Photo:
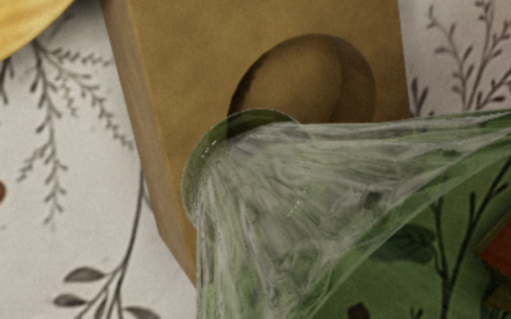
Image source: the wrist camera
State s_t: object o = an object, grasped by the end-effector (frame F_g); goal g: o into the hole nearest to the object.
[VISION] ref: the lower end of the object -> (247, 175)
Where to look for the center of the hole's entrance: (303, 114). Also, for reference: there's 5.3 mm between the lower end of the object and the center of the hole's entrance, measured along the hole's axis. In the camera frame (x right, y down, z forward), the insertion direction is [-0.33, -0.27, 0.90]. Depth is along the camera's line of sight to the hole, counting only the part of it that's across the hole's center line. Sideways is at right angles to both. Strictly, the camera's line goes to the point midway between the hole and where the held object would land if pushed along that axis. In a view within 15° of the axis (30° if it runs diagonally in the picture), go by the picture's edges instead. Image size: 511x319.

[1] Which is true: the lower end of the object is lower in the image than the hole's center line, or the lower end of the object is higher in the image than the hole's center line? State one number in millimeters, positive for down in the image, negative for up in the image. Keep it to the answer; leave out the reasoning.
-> 17

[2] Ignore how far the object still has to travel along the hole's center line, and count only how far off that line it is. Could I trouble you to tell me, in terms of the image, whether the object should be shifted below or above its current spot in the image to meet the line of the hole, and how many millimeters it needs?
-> Above, 17 mm

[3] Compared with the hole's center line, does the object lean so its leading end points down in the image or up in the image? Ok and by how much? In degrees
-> 0 degrees

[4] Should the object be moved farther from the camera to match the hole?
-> Yes

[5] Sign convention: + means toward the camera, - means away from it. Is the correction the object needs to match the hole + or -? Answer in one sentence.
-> The correction is -.
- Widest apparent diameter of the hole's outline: 169 px
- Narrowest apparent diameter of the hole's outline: 136 px
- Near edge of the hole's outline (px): (250, 66)
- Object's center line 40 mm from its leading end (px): (358, 286)
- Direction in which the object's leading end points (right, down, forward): [-0.33, -0.27, 0.91]
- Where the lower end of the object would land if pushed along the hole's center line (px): (236, 164)
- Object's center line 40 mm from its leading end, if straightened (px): (359, 287)
